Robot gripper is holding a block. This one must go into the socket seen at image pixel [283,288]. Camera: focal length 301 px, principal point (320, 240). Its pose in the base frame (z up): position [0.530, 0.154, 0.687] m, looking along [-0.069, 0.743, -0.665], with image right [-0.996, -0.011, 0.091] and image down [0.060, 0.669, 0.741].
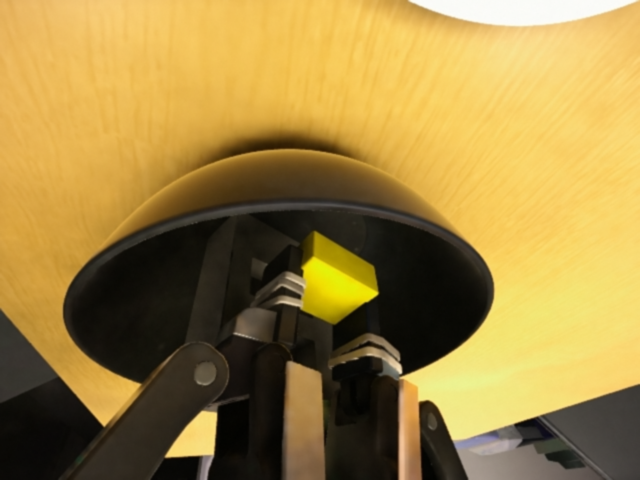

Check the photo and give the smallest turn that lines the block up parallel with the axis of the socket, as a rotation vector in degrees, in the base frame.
[-1, 1, -6]
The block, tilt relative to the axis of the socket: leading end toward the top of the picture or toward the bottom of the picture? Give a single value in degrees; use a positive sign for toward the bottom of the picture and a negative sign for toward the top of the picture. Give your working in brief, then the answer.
Leading end at (305, 297)
20 mm back along its center line: (335, 272)
If it were straight, that would be at (339, 276)
The difference has a component of 4.9 px toward the top of the picture
At about 2.52 px/mm, that's 4.9 / 2.52 = 1.9 mm
Its rear end leans asin(1.9 / 20) = 5° that way, so its leading end points toward the bottom of the picture
Final answer: 5
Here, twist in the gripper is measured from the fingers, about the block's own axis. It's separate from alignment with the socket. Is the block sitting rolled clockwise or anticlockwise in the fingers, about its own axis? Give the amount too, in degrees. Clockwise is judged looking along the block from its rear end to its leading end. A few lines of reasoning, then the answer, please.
Across its leading end, its midline runs from (273, 282) to (334, 311)
Square in the fingers, that would run from (273, 284) to (334, 309)
So it's rolled about 5° clockwise
Final answer: 5° clockwise
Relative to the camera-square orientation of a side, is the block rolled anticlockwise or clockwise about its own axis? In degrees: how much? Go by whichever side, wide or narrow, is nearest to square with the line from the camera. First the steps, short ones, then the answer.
Across its leading end, its midline runs from (273, 282) to (334, 311)
Square to the camera, that would run from (282, 268) to (329, 327)
So it's rolled about 36° anticlockwise
Final answer: 36° anticlockwise
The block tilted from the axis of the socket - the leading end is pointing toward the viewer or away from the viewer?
Away
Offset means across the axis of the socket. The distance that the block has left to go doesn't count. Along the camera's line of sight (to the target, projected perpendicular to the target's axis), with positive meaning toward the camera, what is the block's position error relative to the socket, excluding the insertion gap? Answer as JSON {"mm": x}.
{"mm": 8.2}
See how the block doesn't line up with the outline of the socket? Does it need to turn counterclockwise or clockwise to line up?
counterclockwise
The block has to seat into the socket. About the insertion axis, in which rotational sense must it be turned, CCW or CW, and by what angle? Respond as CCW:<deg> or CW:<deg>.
CCW:8
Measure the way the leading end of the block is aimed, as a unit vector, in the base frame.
[0.61, 0.79, 0.03]
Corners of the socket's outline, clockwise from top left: (252, 257), (310, 284), (313, 319), (249, 294)
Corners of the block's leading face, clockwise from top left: (275, 268), (334, 297), (335, 326), (271, 296)
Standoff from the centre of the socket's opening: 14.7 mm
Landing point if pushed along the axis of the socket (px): (283, 311)
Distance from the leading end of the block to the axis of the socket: 12.1 mm
